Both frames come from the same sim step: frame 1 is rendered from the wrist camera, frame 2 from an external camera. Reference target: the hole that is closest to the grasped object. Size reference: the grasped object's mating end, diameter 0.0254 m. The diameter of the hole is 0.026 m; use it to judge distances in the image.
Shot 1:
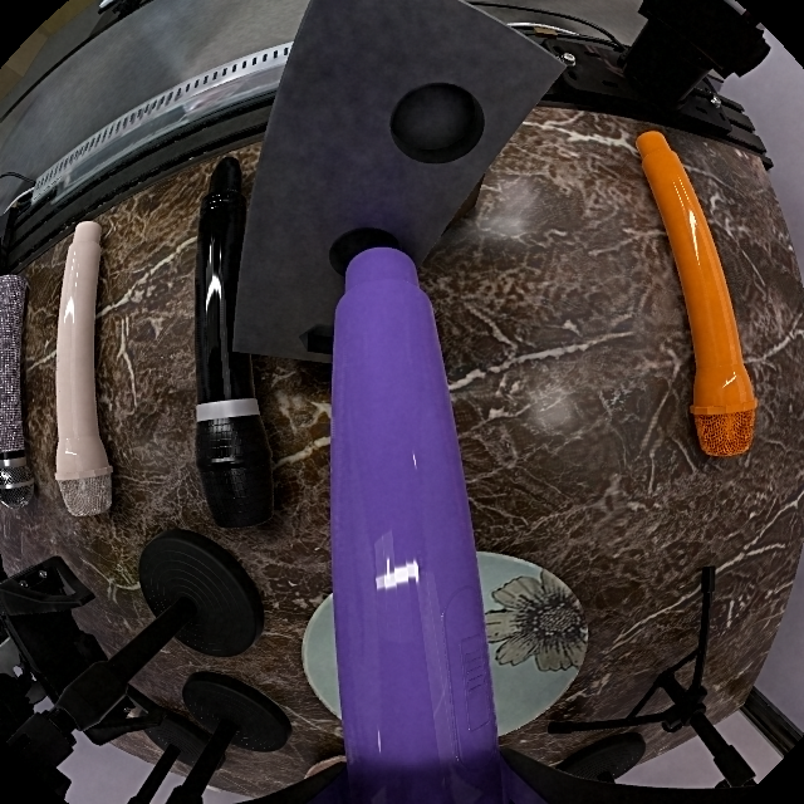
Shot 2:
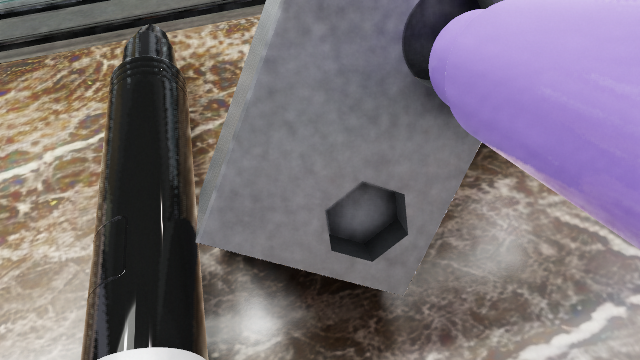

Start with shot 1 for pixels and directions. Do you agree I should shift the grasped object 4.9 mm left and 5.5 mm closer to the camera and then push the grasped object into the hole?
No. Tilt the grasped object's tail end 4 degrees farther from the camera, pivoting on its leading end. Then make that move, and push it straight in.
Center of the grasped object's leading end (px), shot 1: (380, 273)
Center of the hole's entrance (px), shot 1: (365, 256)
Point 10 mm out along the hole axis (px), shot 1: (366, 275)
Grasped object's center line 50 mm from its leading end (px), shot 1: (389, 392)
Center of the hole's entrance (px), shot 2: (452, 38)
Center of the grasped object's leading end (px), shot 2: (476, 61)
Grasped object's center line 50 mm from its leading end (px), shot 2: (596, 99)
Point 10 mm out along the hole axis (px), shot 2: (468, 45)
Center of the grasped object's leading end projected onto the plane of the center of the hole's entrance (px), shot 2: (469, 58)
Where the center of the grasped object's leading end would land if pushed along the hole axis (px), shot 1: (380, 265)
